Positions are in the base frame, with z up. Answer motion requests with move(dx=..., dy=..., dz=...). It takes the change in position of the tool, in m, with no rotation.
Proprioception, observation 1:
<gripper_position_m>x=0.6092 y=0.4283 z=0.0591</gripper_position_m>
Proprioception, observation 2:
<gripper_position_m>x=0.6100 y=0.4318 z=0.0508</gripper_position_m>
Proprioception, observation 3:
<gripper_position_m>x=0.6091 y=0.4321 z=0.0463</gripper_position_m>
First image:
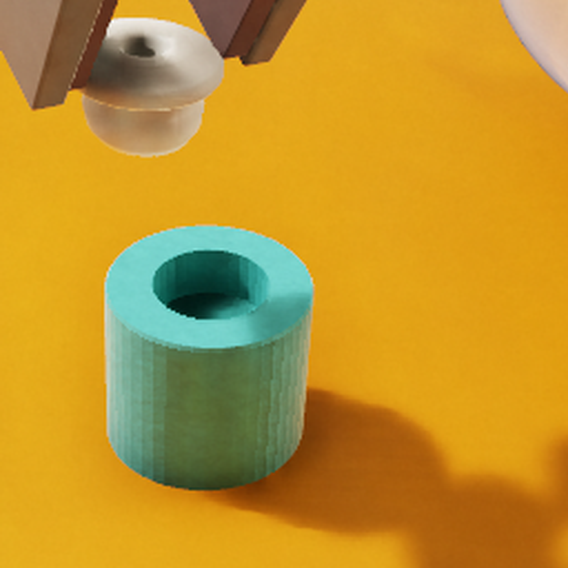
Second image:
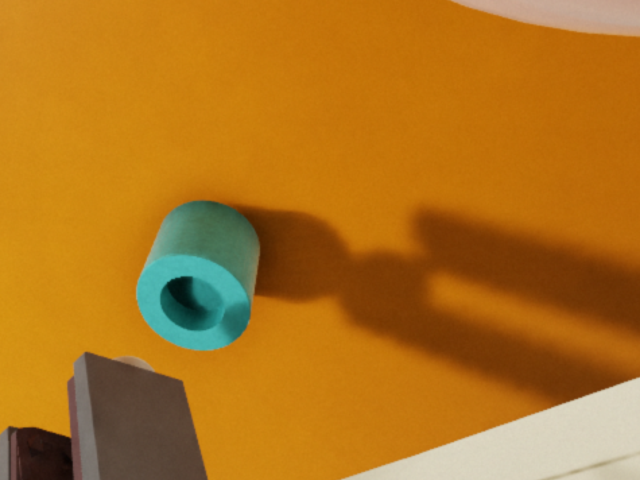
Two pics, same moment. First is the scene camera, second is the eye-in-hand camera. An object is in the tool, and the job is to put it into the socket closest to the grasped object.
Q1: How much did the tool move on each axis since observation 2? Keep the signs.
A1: x=-0.0009 y=0.0003 z=-0.0045

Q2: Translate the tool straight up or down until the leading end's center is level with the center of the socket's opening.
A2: move(dx=0.0000, dy=0.0000, dz=-0.0215)

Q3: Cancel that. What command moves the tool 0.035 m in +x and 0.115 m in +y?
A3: move(dx=0.0350, dy=0.1150, dz=0.0000)
